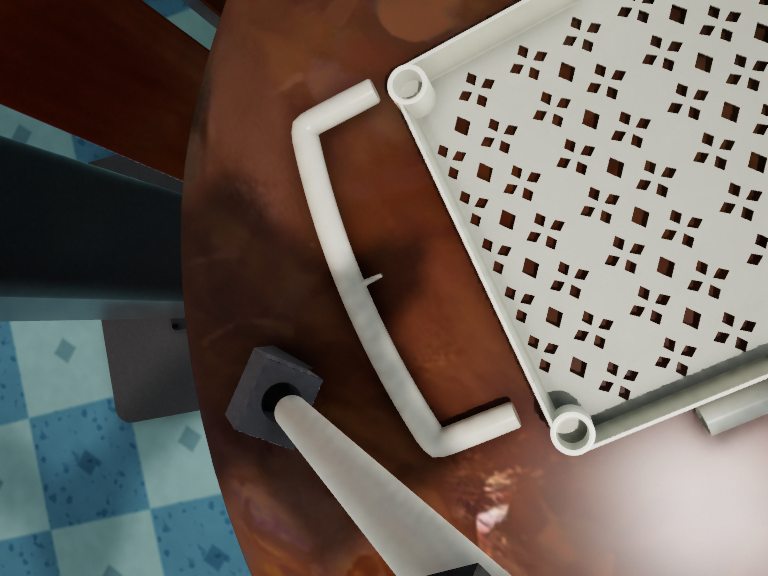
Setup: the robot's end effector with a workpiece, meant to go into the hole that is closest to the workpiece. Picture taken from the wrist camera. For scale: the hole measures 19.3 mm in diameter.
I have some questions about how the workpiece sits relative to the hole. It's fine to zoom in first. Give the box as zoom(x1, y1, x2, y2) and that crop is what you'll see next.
zoom(220, 340, 340, 460)
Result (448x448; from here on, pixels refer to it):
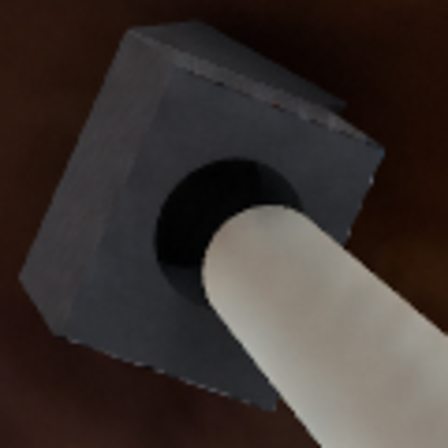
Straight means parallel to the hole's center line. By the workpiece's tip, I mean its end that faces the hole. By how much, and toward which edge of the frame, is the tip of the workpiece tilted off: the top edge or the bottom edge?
4° toward the bottom edge
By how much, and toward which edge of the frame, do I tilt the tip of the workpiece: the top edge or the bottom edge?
4° toward the top edge
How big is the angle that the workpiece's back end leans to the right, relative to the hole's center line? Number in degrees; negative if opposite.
-4
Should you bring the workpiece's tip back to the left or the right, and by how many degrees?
The left, 4°
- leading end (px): (267, 269)
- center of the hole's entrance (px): (231, 234)
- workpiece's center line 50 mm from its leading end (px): (343, 348)
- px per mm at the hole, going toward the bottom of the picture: 7.9
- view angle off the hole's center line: 18°
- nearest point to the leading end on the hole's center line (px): (249, 251)
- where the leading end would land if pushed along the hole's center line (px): (248, 251)
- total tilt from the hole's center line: 6°
